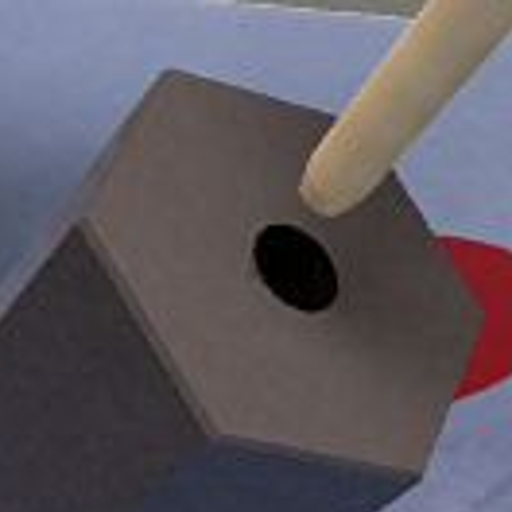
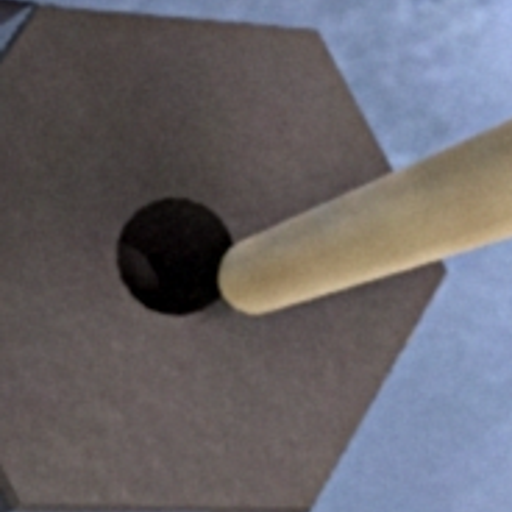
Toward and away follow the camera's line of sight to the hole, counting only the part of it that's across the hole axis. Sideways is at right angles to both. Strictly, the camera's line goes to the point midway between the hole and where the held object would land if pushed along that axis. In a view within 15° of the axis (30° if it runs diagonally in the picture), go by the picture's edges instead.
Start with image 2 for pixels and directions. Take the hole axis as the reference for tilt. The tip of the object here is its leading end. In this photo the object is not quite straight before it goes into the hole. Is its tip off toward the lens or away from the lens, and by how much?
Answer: Away from the lens, 5°
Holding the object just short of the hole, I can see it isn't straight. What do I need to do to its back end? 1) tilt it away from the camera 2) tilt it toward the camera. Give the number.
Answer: 1
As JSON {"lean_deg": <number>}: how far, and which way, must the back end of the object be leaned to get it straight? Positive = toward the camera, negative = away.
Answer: {"lean_deg": -5}
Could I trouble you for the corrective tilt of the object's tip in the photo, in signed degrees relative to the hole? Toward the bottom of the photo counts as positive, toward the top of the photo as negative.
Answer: +3°
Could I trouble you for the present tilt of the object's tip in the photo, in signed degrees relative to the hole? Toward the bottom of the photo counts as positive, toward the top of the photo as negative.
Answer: -3°
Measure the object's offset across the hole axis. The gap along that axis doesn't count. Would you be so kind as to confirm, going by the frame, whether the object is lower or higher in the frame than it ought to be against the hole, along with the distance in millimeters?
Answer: Lower, 2.9 mm
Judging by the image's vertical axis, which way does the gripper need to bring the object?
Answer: Up
